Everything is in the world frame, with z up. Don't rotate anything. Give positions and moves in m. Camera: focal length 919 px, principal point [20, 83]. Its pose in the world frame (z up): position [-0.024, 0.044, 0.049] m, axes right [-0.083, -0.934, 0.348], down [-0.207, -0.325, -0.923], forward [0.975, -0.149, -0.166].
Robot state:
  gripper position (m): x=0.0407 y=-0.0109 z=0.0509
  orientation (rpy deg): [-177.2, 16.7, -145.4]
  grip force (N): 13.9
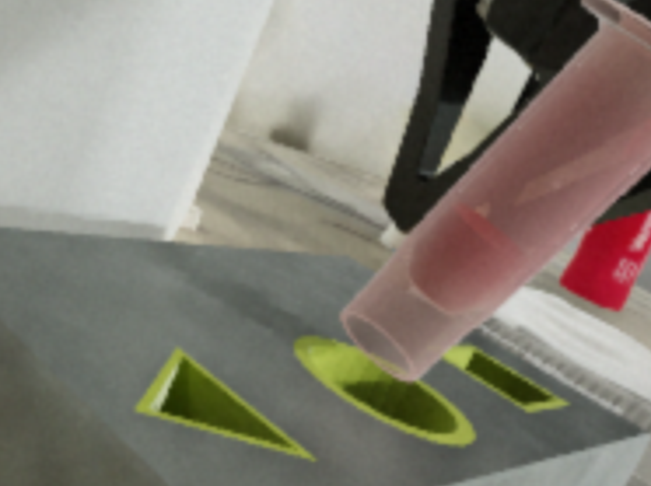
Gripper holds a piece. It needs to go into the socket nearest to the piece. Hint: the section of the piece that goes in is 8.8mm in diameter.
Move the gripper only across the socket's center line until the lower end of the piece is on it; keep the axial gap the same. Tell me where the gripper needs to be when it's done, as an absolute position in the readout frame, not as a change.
x=0.0390 y=-0.0116 z=0.0509
